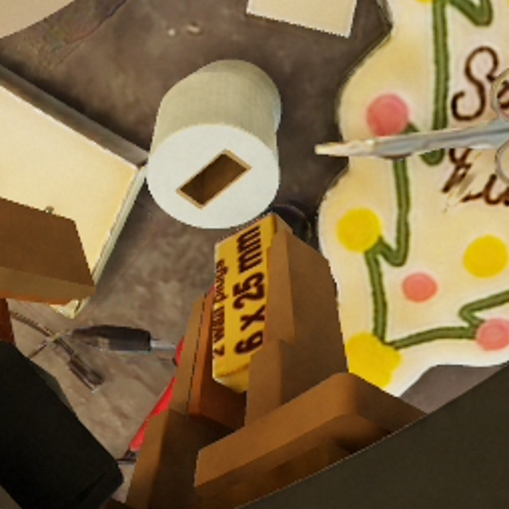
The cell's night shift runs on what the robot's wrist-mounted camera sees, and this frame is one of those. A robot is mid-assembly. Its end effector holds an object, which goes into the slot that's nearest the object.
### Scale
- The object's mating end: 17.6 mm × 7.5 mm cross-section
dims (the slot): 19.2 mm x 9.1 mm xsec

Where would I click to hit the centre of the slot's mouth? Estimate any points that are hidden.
(212, 179)

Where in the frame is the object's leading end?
(252, 233)

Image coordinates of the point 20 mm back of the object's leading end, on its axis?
(254, 294)

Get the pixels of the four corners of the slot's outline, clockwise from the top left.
(179, 189), (224, 151), (247, 169), (201, 206)

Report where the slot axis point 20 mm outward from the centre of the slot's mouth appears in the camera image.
(210, 224)

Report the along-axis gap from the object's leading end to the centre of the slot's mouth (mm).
32.7

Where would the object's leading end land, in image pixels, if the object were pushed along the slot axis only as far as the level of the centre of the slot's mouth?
(250, 156)

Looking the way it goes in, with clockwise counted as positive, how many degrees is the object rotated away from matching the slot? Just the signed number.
+9

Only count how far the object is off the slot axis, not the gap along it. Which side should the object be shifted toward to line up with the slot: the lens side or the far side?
the far side

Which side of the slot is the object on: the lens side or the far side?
the lens side

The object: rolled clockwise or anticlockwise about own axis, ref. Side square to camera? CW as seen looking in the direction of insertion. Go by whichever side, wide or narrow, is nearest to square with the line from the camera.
Anticlockwise

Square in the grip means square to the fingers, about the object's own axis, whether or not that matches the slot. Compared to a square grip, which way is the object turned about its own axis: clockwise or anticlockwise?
Clockwise
